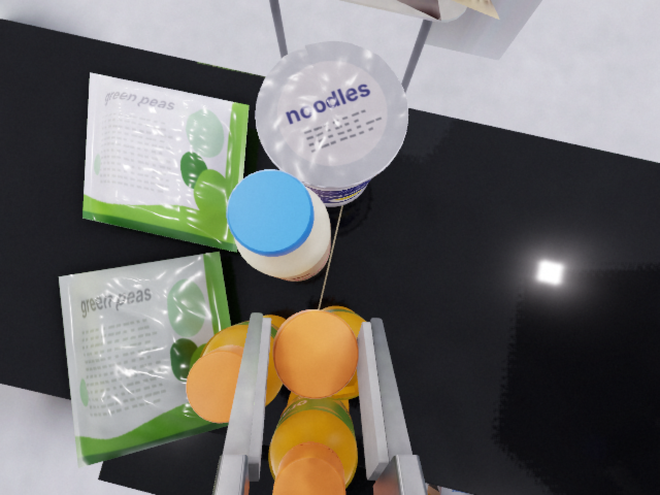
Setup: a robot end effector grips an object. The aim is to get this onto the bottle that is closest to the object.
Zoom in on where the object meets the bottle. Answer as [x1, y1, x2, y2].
[210, 270, 420, 480]
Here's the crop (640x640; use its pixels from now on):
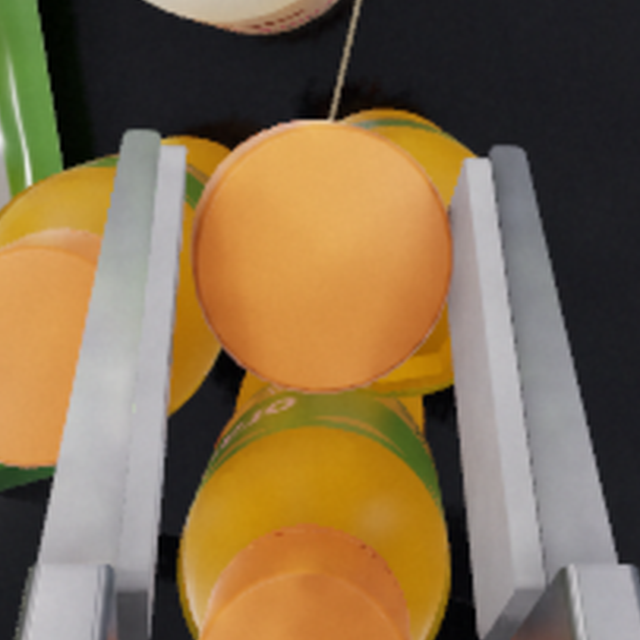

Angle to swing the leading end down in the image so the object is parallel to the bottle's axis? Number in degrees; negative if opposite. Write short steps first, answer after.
Leading end at (311, 241)
10 mm back along its center line: (319, 249)
If it were straight, that would be at (308, 252)
The difference has a component of 2.8 px up in the image
At about 8.08 px/mm, that's 2.8 / 8.08 = 0.3 mm
Its tail end leans asin(0.3 / 10) = 2° that way, so its leading end points down in the image
=> -2

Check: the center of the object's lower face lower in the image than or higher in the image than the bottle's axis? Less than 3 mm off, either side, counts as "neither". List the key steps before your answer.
Leading end at (311, 241), bottle at (399, 301)
Gap along the axis ≈ 19.3 mm
Pushed straight on, it lands at (317, 223)
Its miss has a component of 78.2 px up in the image
Scale that way ≈ 6.82 px/mm
Offset = 78.2 / 6.82 = 11.5 mm
=> Higher

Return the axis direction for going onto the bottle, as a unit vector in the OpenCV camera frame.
[0.00, 0.11, 0.99]

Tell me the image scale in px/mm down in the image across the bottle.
6.9

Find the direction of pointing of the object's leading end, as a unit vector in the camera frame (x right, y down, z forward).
[-0.14, 0.15, 0.98]
